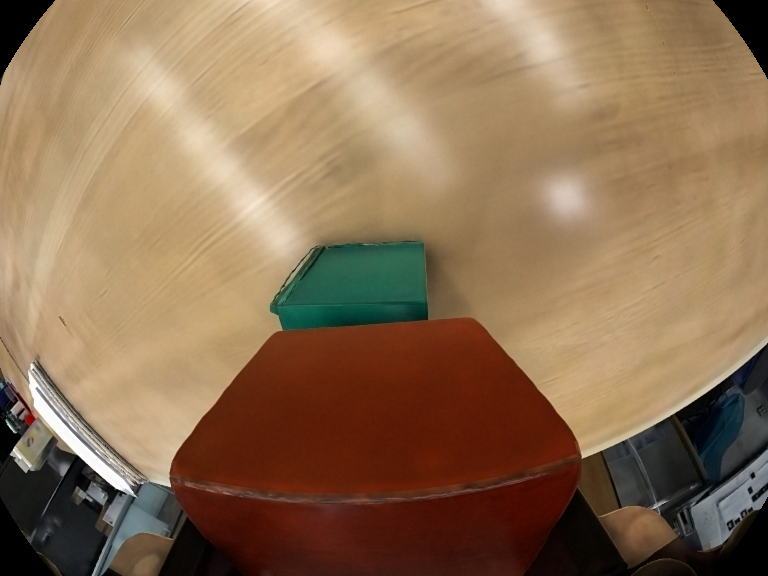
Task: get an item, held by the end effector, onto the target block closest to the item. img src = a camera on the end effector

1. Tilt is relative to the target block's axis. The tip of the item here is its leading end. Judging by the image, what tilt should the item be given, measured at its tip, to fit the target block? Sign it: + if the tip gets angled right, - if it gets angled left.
4°

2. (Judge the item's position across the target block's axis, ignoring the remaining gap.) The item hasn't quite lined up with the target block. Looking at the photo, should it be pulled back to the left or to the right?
It should be pulled back to the left.

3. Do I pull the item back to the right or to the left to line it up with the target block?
left

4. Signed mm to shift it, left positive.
9.7 mm

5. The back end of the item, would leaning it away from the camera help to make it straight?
Yes

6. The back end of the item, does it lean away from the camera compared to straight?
No
